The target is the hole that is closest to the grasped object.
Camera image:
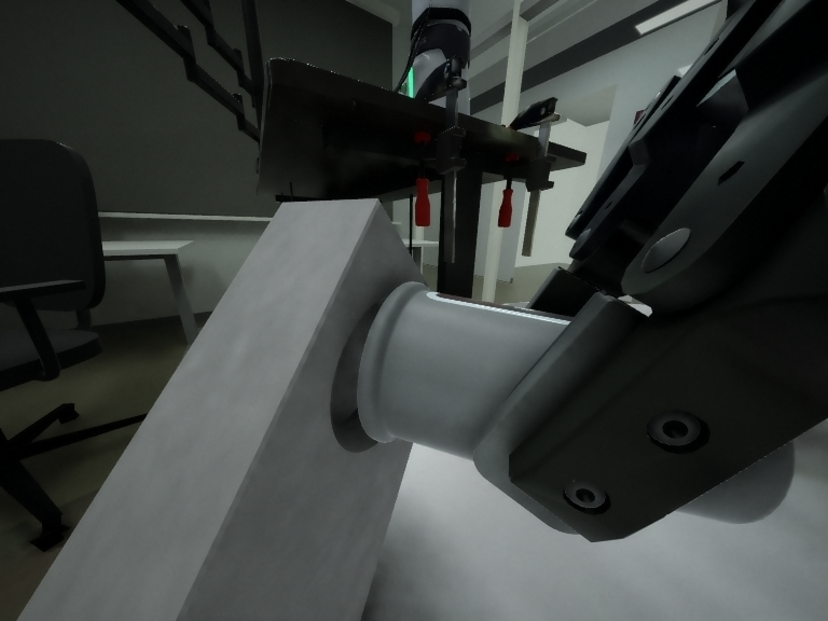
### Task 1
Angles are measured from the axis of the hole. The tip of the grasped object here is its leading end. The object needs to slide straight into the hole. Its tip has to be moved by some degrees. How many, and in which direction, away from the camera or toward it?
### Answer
3 degrees, away from the camera.
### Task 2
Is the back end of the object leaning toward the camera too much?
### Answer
No
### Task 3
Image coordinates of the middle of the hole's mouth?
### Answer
(387, 370)
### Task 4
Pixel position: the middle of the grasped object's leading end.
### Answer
(400, 357)
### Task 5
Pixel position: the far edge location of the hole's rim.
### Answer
(415, 377)
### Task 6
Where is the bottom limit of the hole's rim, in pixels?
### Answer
(362, 451)
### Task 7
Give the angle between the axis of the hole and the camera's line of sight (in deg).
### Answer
62°
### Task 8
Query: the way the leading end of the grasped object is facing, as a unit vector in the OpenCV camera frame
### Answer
[-0.91, -0.16, 0.38]
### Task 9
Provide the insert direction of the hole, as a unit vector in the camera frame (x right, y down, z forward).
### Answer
[-0.89, -0.16, 0.43]
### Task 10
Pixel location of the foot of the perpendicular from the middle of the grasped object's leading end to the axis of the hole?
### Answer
(396, 373)
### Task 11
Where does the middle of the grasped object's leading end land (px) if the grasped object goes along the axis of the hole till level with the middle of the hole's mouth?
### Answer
(390, 354)
